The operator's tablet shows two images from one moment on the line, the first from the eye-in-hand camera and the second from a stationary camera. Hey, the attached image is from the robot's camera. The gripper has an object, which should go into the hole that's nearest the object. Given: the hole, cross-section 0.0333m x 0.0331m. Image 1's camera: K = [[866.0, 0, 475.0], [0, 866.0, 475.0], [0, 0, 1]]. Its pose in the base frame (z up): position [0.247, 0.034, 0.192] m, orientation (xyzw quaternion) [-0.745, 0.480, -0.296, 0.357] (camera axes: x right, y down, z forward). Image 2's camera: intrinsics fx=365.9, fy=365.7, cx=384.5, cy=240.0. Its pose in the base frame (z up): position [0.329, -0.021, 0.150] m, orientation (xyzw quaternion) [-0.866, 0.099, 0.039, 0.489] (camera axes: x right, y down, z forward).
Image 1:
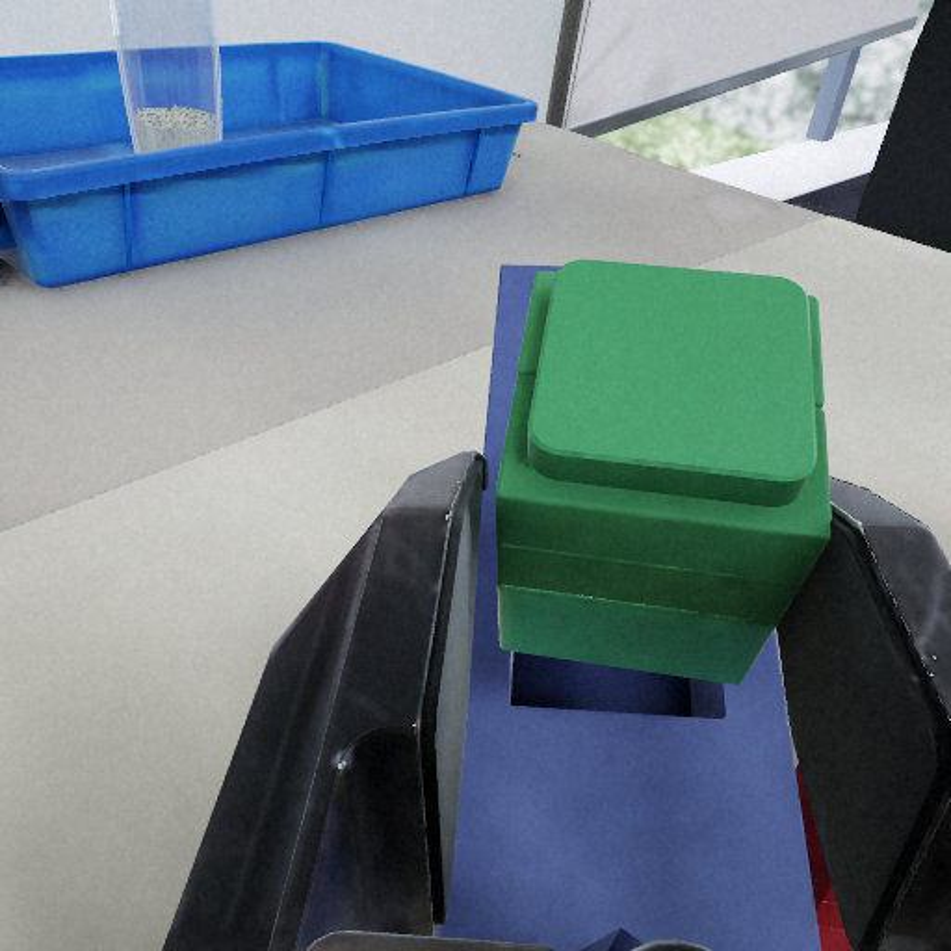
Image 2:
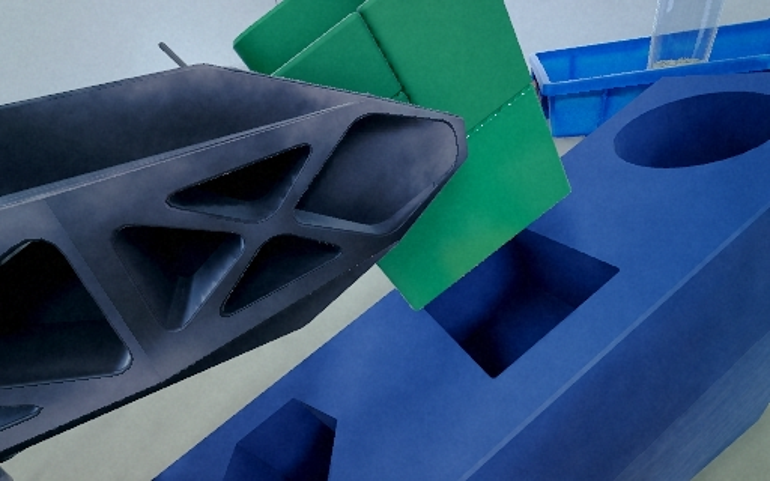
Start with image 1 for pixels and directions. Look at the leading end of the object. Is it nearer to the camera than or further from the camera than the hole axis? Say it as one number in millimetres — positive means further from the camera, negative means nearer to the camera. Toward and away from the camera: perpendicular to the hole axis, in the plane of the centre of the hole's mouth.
-3.6

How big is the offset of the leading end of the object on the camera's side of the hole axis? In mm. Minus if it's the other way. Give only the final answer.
3.6

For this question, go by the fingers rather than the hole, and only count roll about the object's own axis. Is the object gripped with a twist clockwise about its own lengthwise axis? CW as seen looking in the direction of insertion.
yes

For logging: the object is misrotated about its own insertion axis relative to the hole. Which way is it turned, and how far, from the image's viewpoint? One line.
clockwise 5 degrees

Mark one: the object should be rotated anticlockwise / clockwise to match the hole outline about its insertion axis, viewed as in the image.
anticlockwise

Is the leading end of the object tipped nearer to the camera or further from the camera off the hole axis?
further

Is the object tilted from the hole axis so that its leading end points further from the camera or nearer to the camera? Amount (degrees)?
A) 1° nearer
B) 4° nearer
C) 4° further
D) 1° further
C

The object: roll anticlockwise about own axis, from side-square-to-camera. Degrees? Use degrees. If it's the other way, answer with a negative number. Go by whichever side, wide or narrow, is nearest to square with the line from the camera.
7
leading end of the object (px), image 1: (627, 561)
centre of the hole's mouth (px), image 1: (614, 615)
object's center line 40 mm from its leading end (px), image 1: (670, 378)
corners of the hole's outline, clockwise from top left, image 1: (518, 527), (708, 536), (727, 719), (507, 705)
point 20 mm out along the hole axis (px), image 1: (628, 550)
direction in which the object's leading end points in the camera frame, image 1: [0.04, 0.55, 0.83]
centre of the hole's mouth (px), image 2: (501, 284)
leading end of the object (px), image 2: (448, 217)
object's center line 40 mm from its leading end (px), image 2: (324, 14)
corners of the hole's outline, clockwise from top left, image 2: (411, 295), (506, 219), (622, 269), (493, 380)
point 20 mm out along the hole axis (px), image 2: (469, 218)
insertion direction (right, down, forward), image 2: [0.48, 0.72, 0.50]
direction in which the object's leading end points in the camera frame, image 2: [0.53, 0.69, 0.50]
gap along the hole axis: 22.7 mm
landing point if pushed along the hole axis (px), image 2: (487, 293)
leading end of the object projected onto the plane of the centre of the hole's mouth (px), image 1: (611, 635)

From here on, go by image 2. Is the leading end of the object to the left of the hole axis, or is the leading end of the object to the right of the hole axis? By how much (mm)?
left, 3.5 mm

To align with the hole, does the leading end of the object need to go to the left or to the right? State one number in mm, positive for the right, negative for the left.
3.5
